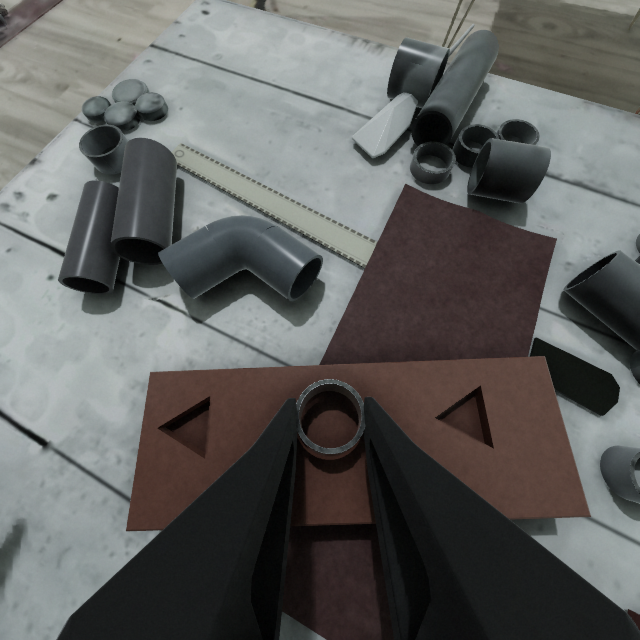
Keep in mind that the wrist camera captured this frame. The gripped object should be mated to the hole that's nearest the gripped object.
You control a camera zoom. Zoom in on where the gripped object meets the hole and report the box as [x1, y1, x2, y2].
[260, 360, 410, 510]
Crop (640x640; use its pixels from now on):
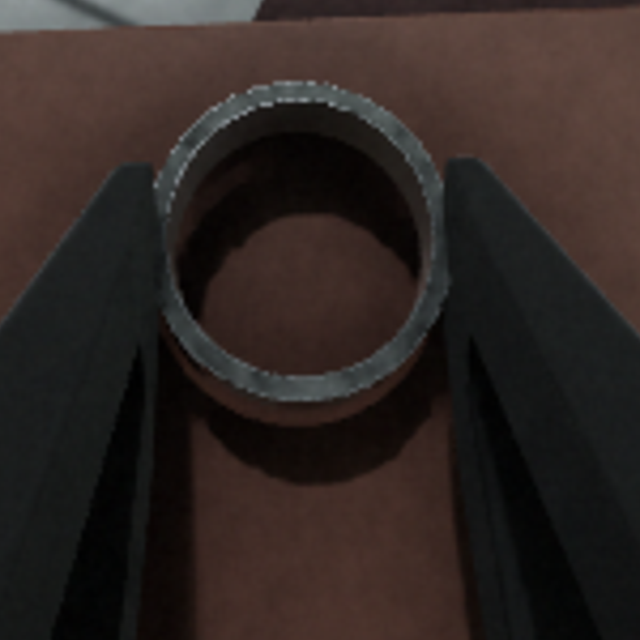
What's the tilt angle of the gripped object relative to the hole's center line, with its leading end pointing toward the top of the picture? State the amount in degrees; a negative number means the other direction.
-11
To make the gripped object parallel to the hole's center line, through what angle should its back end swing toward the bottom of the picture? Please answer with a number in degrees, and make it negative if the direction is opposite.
11
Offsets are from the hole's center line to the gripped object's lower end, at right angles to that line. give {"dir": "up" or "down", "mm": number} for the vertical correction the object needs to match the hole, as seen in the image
{"dir": "down", "mm": 1.0}
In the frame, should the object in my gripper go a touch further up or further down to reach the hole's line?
down
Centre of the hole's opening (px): (295, 263)
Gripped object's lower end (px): (298, 253)
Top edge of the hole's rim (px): (293, 112)
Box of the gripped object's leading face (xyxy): [157, 114, 439, 409]
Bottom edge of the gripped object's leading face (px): (300, 410)
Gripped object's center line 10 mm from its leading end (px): (299, 233)
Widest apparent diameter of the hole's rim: 313 px
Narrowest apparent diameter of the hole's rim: 293 px
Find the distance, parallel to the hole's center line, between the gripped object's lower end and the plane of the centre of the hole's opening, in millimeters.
Can't tell exactly when looking along the axis: roughly 0 to 11 mm. A side view would settle it.
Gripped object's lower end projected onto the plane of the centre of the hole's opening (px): (298, 253)
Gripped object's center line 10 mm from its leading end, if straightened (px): (298, 256)
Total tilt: 11°
